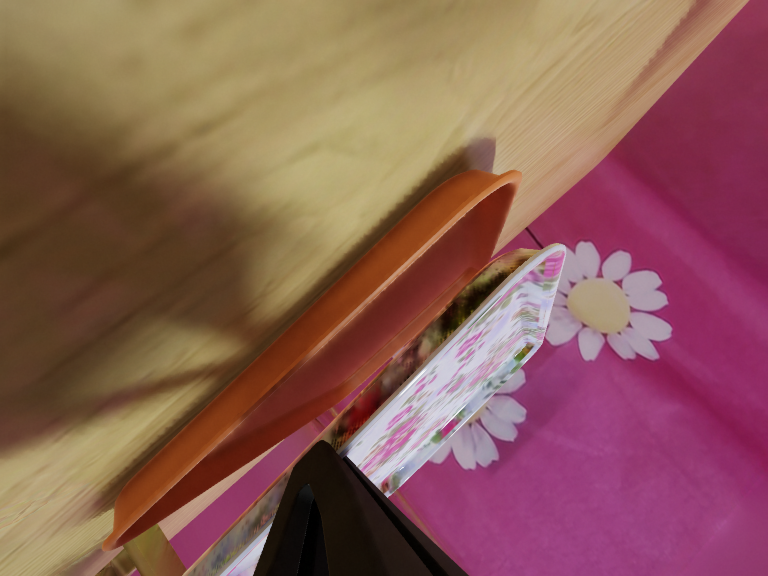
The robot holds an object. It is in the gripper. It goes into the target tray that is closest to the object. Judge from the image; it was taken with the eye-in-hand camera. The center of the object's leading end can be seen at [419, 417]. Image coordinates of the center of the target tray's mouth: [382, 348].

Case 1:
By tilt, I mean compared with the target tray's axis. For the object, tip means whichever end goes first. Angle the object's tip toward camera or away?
toward

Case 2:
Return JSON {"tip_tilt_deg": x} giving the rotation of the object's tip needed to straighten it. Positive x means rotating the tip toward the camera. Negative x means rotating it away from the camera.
{"tip_tilt_deg": 15}

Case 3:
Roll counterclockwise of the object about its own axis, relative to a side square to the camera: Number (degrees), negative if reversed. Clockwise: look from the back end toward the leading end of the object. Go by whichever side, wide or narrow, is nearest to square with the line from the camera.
14

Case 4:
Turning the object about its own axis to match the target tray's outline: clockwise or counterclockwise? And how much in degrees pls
counterclockwise, 2 degrees

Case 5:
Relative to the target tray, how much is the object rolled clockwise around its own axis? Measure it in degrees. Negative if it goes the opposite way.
2
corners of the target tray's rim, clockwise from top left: [81, 572], [528, 154], [482, 274], [345, 397]
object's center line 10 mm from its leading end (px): [429, 428]
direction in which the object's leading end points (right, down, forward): [-0.62, -0.63, 0.46]
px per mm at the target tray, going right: 1.3
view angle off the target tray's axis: 85 degrees
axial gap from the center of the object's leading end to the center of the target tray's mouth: 5.3 cm
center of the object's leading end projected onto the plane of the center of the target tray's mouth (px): [371, 358]
